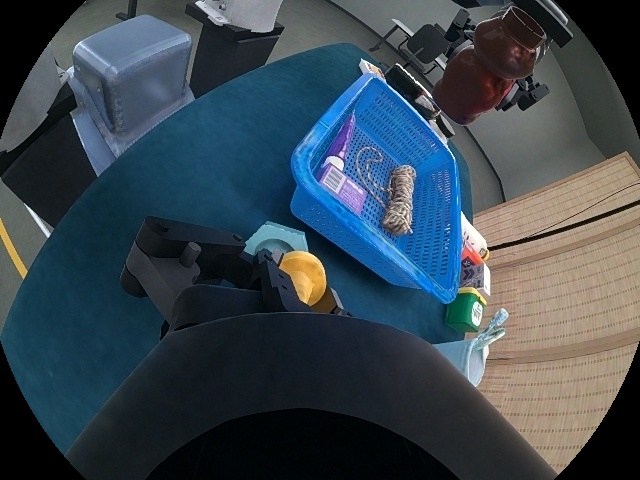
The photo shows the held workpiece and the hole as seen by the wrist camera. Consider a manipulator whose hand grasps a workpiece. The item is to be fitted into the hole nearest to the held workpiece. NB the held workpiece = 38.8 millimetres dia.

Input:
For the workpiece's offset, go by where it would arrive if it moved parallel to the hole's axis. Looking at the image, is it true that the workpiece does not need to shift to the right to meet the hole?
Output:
Yes

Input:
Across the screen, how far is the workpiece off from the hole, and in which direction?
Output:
22.0 mm to the right

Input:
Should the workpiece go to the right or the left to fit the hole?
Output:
It should go to the left.
